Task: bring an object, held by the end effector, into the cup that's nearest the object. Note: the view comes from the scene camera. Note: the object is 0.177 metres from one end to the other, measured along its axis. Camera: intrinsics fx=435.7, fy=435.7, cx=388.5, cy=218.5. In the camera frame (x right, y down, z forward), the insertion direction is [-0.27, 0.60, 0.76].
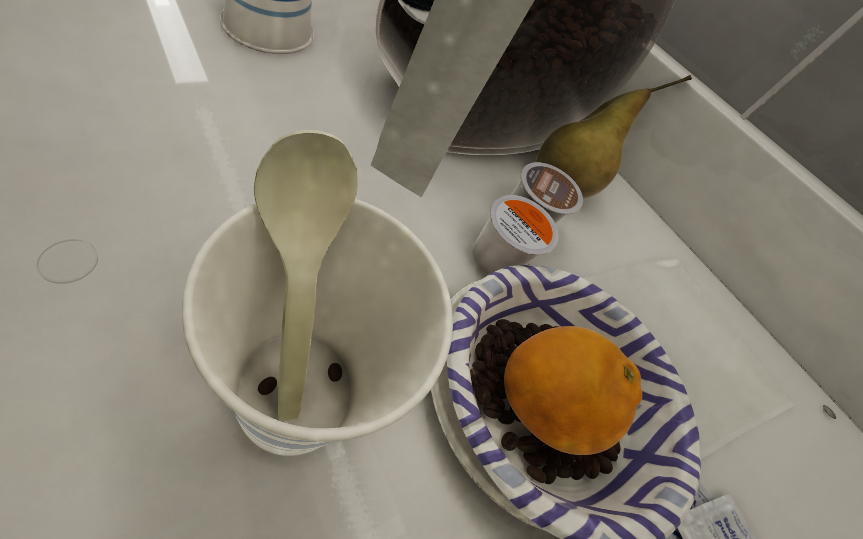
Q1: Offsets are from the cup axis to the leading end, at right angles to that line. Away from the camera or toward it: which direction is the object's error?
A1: Toward the camera.
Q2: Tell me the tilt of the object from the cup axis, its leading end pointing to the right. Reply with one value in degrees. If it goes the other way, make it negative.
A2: -3
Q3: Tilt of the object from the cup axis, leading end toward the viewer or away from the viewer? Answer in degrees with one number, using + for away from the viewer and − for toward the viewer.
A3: -1
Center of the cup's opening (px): (329, 293)
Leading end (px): (395, 181)
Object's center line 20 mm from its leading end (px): (432, 106)
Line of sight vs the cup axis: 29°
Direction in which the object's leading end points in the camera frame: [-0.32, 0.59, 0.74]
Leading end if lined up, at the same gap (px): (379, 153)
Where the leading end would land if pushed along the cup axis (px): (338, 315)
